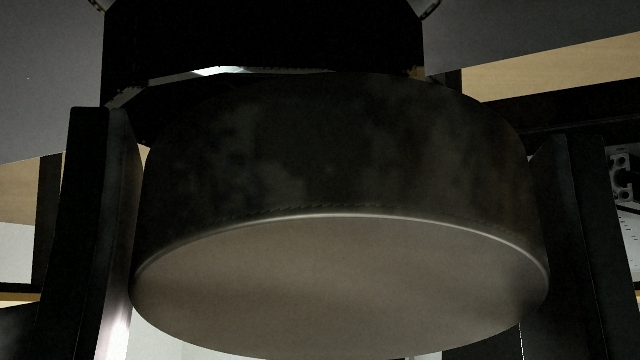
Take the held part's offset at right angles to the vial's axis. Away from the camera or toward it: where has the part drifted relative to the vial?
Toward it
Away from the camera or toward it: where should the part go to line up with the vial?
Away from it
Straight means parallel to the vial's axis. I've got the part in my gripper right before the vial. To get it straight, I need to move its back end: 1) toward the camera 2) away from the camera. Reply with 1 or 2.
2
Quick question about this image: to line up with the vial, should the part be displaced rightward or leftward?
It should be displaced leftward.
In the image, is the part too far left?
No
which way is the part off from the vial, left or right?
right
